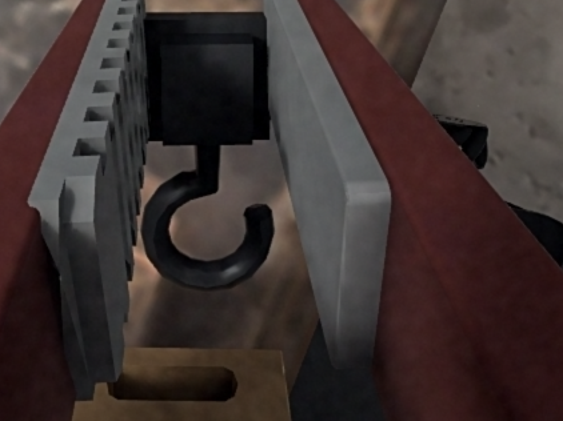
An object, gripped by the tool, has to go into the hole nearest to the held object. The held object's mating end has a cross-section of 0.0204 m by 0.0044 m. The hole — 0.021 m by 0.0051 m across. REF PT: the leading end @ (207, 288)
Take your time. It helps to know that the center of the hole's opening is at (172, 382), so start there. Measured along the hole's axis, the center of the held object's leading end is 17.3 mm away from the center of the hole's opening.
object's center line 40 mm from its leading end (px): (206, 39)
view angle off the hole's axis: 31°
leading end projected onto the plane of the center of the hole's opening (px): (203, 363)
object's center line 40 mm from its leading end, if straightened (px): (219, 61)
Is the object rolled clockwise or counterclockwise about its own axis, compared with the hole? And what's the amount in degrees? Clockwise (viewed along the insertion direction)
0°
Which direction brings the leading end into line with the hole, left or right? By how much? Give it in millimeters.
left, 5 mm
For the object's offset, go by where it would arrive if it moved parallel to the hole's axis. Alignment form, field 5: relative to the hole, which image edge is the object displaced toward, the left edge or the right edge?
Right edge
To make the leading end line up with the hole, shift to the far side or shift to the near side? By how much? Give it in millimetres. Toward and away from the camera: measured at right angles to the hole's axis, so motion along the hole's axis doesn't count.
near side, 3 mm
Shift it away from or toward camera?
Toward
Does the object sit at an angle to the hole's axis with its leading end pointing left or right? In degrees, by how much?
right, 2°
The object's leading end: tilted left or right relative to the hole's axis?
right
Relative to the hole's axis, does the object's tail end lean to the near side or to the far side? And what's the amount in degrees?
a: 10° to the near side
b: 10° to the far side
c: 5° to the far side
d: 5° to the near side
b
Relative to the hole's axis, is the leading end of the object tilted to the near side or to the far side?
near side
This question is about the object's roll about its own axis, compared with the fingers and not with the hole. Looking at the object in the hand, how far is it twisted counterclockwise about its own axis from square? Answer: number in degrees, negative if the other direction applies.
-1
